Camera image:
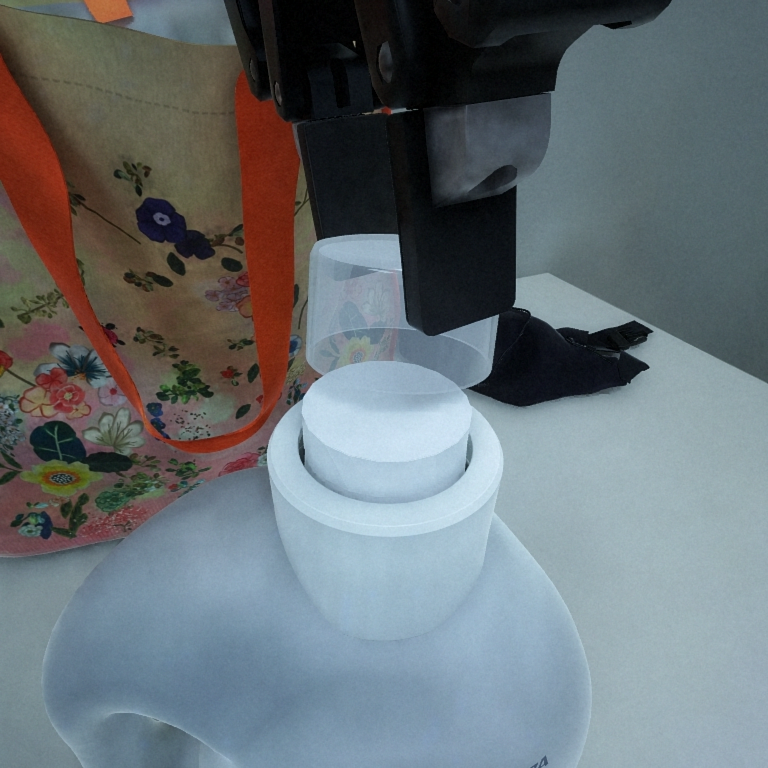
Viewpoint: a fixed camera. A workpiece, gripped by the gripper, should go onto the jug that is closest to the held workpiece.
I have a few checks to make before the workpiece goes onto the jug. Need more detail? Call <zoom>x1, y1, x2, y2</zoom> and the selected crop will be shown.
<zoom>250, 240, 600, 590</zoom>
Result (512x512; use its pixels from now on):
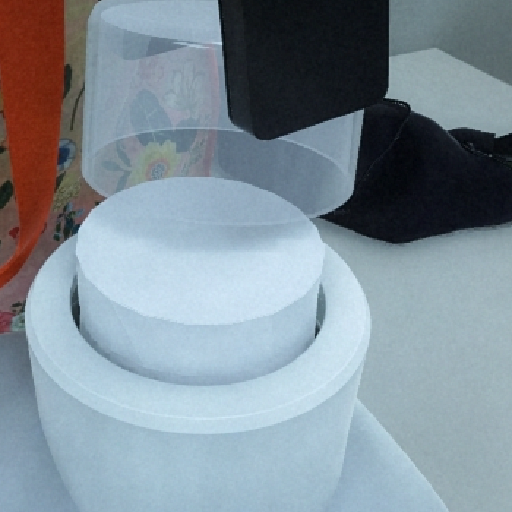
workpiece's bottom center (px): [217, 170]
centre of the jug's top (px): [200, 239]
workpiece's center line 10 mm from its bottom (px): [222, 113]
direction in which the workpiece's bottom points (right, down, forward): [-0.06, 0.91, 0.40]
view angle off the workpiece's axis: 69.6 degrees
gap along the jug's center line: 6 mm
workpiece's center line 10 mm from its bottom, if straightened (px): [220, 117]
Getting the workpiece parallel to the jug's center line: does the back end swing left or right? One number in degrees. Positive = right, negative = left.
-1.0
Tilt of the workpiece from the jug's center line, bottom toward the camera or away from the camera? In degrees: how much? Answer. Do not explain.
10.6 degrees toward
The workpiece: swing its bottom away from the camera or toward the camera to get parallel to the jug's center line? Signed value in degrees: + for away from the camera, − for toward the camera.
10.6
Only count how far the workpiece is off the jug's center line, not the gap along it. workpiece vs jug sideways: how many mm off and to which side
2 mm, right
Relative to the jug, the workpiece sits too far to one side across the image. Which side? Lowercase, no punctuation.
right
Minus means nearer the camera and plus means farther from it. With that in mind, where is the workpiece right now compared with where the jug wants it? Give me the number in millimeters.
+12 mm
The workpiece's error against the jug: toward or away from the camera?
Away
